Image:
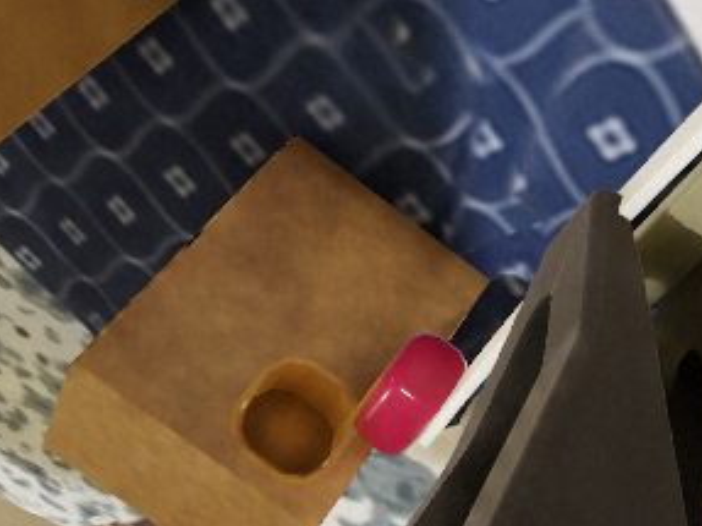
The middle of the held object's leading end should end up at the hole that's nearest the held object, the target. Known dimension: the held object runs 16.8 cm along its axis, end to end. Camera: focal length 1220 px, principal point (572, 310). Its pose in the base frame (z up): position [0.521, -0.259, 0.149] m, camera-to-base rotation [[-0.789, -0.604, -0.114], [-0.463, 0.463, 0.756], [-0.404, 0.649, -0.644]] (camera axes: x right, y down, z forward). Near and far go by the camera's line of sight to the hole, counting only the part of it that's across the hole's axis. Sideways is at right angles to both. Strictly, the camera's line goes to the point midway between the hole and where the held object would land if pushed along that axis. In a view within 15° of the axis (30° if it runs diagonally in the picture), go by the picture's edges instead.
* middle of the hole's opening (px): (296, 418)
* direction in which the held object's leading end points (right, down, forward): [-0.47, 0.46, 0.75]
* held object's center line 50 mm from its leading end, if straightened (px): (511, 278)
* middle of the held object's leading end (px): (388, 419)
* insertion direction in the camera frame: [-0.46, 0.46, 0.76]
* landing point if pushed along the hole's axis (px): (387, 420)
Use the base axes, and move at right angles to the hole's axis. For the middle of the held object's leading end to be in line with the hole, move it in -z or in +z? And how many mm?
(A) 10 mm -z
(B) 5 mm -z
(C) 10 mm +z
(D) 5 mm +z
C
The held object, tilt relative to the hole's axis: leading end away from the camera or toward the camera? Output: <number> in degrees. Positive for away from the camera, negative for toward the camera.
-1
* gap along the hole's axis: 0 mm
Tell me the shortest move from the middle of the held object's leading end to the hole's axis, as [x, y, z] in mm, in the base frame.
[12.4, 0.0, 9.9]
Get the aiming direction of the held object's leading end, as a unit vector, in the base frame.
[0.01, 1.00, 0.01]
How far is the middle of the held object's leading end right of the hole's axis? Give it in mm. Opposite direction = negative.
12
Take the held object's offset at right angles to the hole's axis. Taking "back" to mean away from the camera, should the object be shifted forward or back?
forward
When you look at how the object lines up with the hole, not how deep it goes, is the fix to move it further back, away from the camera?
No
